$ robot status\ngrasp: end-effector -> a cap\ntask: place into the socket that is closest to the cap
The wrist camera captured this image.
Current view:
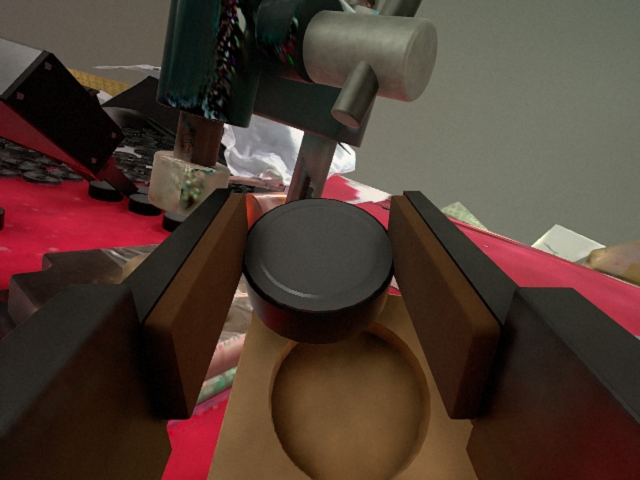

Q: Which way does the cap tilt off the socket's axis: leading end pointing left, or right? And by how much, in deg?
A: right, 2.4°
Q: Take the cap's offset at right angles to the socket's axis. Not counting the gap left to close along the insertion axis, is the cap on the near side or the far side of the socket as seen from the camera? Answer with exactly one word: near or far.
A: far
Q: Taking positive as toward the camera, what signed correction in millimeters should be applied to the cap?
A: +21 mm
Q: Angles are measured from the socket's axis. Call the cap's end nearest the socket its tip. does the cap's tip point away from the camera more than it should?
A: no
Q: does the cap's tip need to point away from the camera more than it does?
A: yes
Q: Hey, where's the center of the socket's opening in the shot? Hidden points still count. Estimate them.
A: (349, 391)
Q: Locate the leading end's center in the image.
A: (317, 283)
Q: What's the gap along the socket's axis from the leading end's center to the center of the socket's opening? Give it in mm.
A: Can't tell exactly from nearly end-on: roughly 5 to 16 mm. A look from the side would settle it.
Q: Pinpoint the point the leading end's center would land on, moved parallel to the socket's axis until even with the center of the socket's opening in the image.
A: (316, 300)
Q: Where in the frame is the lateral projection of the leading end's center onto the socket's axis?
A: (354, 381)
